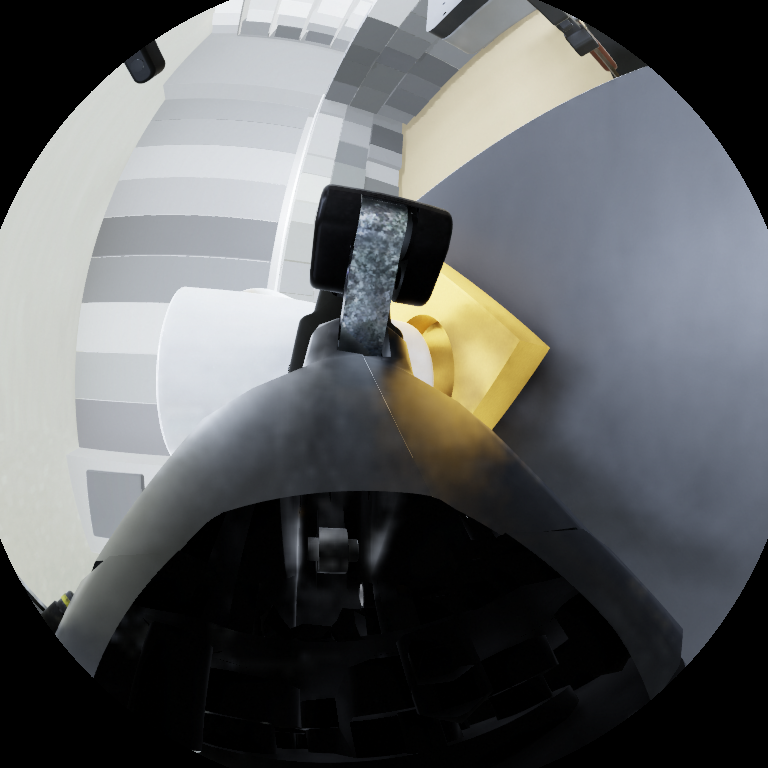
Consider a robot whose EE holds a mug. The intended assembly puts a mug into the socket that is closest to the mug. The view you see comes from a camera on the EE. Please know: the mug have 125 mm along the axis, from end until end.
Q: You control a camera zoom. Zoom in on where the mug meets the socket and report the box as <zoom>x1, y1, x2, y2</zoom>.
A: <zoom>110, 150, 550, 590</zoom>
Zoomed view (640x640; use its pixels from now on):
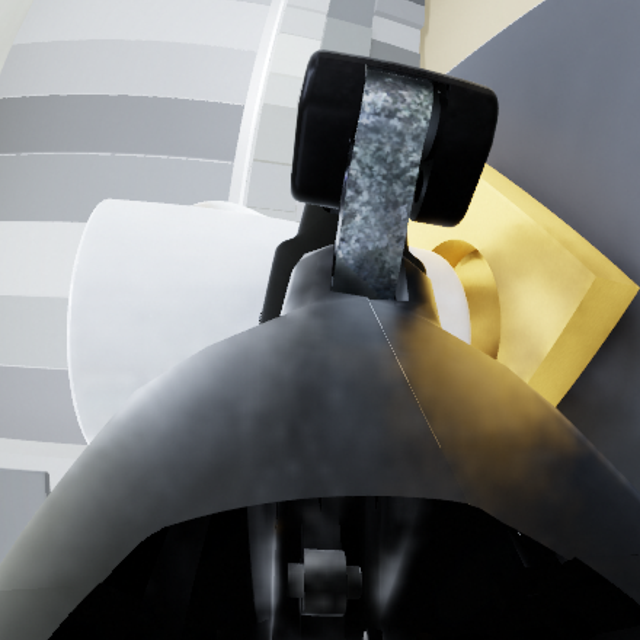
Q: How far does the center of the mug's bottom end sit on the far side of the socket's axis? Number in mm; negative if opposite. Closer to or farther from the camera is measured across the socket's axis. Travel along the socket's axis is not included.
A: 3.5
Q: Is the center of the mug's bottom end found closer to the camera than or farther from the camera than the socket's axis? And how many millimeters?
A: Farther, 3.5 mm
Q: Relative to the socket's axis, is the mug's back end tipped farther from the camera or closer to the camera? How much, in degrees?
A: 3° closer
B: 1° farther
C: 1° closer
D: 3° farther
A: A
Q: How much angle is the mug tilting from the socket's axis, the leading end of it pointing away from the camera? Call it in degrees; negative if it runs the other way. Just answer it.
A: 3
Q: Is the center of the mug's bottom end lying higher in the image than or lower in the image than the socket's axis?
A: Lower
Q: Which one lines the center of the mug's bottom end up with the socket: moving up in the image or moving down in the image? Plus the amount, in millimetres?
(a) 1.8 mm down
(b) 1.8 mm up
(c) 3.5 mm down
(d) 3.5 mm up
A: d
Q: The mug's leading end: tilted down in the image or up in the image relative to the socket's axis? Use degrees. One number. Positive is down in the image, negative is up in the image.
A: -1
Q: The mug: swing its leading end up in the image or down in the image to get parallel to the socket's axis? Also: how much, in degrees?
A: Down, 1°
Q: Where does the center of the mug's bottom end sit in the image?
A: [421, 334]
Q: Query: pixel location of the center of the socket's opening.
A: [443, 327]
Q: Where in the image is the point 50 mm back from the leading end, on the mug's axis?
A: [305, 331]
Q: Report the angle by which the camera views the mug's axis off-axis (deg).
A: 59°
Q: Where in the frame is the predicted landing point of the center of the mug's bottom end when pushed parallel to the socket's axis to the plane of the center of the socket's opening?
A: [439, 335]
